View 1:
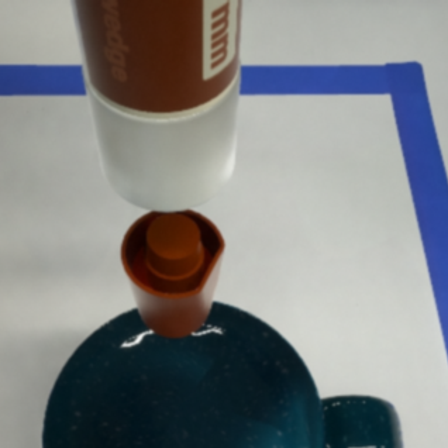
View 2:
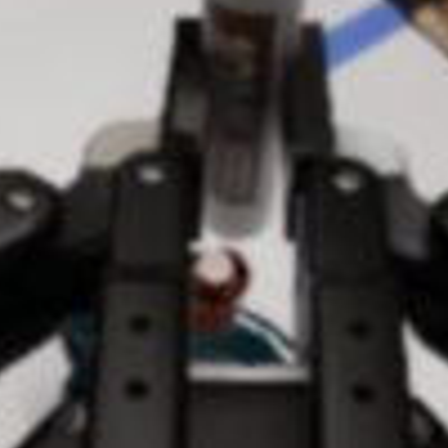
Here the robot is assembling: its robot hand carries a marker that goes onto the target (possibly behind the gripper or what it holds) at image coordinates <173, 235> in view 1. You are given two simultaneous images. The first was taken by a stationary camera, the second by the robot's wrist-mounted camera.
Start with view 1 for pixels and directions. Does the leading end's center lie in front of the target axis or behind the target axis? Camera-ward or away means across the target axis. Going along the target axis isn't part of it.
in front

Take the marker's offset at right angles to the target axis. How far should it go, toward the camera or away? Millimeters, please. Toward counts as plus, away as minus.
-4 mm

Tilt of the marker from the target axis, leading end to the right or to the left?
right

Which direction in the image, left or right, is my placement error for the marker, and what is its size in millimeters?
Left, 1 mm

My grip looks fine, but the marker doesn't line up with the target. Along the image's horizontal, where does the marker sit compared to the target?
To the left of it.

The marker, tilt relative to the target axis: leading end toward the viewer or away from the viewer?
toward

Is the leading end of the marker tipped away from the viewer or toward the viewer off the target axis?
toward
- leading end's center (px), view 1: [168, 159]
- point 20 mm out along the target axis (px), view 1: [172, 163]
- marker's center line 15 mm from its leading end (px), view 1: [162, 71]
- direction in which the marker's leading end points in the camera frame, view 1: [-0.05, 0.48, 0.88]
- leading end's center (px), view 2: [236, 206]
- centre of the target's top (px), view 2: [215, 266]
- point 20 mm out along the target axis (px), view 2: [219, 226]
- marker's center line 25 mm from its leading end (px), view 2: [240, 150]
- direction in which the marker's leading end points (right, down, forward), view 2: [-0.08, 0.57, 0.82]
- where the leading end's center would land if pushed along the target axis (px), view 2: [230, 260]
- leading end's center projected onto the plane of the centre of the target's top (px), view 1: [169, 256]
